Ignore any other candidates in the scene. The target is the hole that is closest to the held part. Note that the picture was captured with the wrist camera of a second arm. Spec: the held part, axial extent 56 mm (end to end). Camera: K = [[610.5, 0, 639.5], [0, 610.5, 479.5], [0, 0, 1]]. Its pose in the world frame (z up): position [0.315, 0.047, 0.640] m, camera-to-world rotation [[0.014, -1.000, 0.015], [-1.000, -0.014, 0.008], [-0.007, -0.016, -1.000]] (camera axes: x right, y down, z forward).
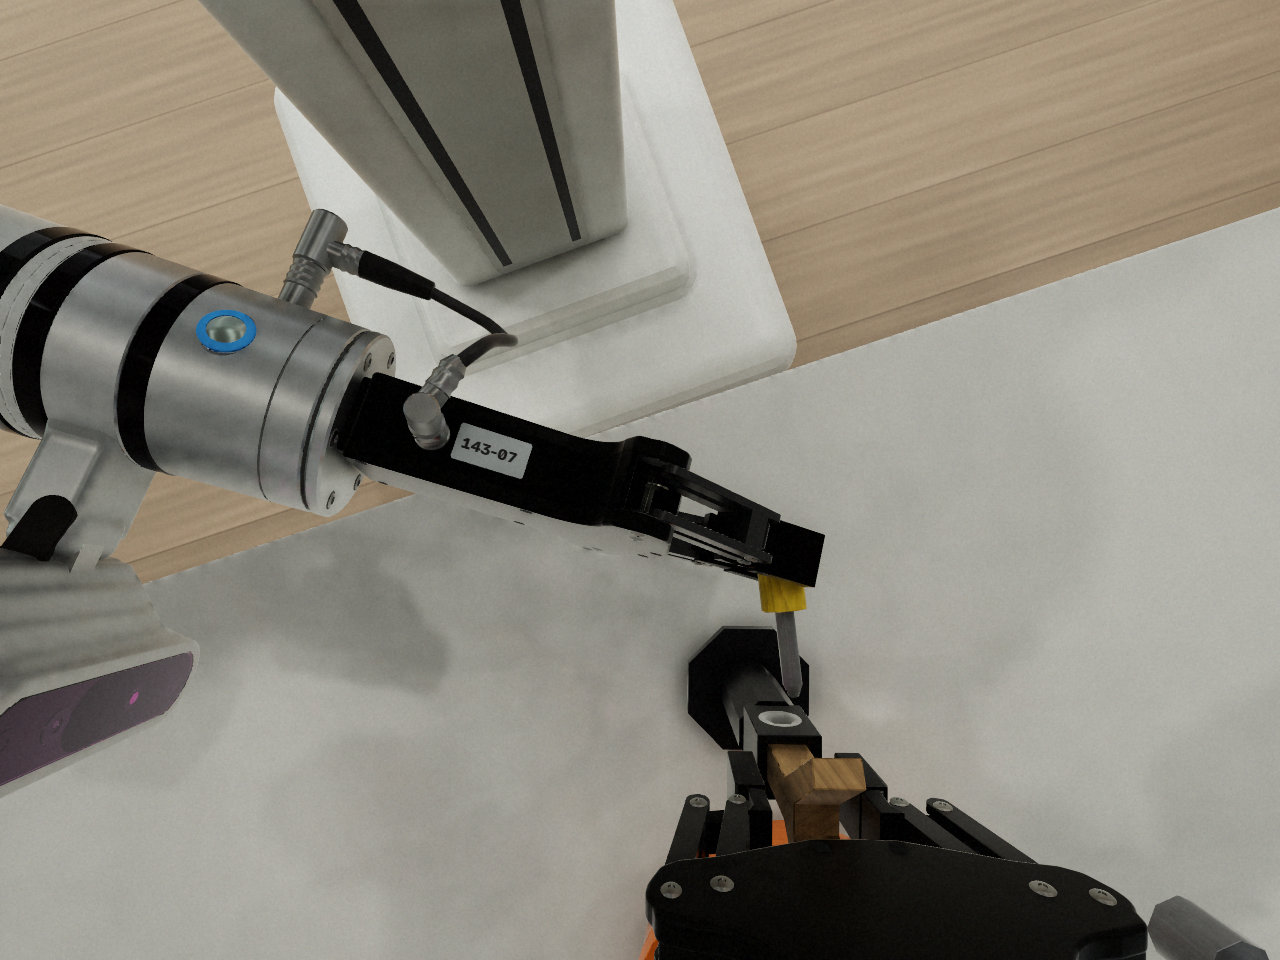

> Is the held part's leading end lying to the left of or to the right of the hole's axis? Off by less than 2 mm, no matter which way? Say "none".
Right
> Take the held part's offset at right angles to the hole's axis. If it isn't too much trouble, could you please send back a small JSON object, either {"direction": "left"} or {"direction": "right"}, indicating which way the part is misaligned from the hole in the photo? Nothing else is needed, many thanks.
{"direction": "right"}
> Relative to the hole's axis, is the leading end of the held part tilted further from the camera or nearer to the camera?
Nearer
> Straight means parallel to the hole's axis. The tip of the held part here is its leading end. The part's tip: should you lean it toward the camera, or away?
away
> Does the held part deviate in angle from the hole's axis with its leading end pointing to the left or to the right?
Right
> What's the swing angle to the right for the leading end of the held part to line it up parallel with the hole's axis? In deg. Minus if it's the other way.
-7
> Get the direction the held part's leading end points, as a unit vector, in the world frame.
[-0.99, -0.10, 0.12]
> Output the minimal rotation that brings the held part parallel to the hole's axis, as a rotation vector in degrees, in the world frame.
[0, -7, -6]
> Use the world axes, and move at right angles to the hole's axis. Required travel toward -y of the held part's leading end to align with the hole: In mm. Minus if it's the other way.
-4.3
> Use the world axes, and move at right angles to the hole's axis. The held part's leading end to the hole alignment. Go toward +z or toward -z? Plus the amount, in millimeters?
1.2 mm -z
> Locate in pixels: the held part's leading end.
(794, 696)
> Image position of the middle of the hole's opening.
(779, 718)
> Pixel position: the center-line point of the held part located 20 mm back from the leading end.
(786, 635)
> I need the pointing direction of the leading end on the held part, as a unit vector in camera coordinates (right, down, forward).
[0.09, 0.99, -0.14]
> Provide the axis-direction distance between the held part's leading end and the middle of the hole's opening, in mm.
7.6
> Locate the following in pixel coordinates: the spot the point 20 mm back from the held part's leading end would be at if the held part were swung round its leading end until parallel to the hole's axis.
(794, 636)
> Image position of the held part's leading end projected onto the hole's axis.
(780, 695)
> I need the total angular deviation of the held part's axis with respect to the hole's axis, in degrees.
9
